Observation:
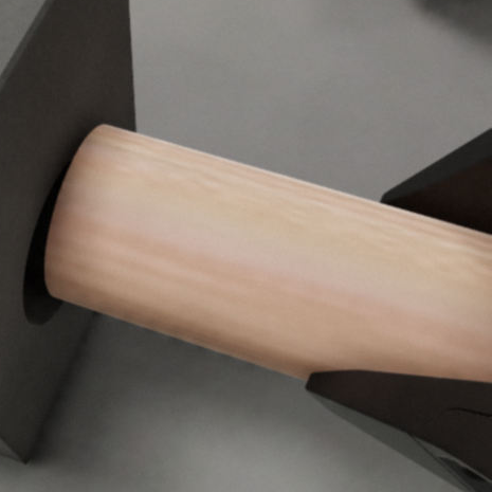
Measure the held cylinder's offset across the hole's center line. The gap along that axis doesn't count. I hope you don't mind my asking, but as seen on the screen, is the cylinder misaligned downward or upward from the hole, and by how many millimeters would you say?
Upward, 8 mm
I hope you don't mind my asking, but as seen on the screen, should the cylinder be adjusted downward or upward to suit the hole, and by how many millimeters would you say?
Downward, 8 mm
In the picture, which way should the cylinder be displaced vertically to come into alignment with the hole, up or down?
Down
